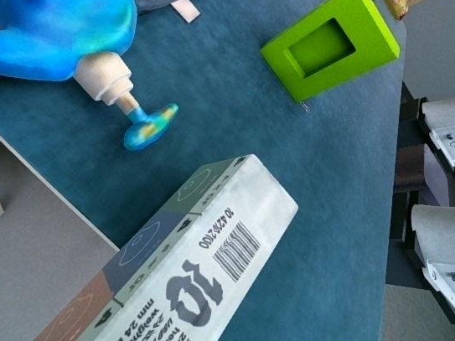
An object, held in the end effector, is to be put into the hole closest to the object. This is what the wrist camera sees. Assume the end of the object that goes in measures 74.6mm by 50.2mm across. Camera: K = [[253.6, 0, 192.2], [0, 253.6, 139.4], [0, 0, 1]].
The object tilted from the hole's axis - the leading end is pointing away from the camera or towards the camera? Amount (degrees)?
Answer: Towards, 7°
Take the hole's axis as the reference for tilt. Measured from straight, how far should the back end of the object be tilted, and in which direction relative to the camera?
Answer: 7°, toward the camera
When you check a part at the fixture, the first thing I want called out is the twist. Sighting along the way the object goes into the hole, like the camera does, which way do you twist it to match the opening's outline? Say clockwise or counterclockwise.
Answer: clockwise
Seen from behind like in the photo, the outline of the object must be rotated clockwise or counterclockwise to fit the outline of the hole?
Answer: clockwise
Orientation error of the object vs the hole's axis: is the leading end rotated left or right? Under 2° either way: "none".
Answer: Right
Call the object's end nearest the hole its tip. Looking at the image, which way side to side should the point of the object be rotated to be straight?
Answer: Left
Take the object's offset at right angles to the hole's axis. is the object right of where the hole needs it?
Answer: yes
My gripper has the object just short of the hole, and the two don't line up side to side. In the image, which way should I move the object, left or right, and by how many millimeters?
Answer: Left, 7 mm
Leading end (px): [244, 182]
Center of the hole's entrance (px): [316, 51]
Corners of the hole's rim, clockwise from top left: [282, 50], [335, 15], [357, 51], [302, 79]
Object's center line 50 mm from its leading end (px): [204, 233]
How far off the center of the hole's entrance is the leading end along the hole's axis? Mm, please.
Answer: Hard to tell at this size: probably 222 to 263 mm. A closer look would help.
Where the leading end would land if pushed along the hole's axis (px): [321, 53]
